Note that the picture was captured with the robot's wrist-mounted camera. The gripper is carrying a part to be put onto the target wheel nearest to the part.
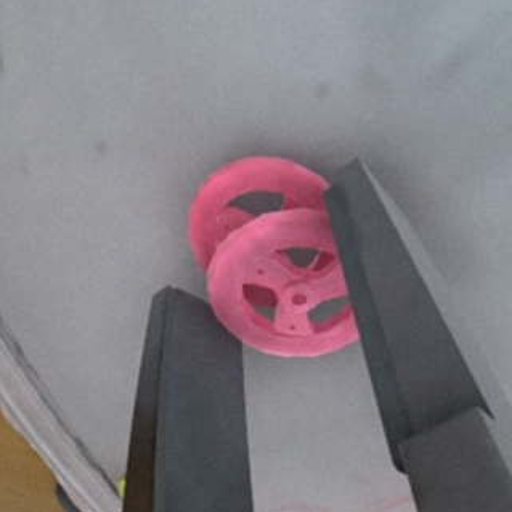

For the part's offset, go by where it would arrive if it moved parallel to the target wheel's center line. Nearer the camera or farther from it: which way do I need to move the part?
Nearer the camera.
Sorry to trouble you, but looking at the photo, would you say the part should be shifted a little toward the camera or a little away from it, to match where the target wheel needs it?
toward
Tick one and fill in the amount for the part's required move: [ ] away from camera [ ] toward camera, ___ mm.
Toward camera, 1.8 mm
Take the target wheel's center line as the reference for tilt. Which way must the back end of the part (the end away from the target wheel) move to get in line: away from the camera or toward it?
Toward it
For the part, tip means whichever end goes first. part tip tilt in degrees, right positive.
-11
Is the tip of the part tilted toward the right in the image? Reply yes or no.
no
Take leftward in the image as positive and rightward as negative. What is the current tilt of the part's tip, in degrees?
11°
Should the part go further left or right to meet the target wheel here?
left
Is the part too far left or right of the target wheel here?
right
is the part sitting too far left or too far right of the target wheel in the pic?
too far right
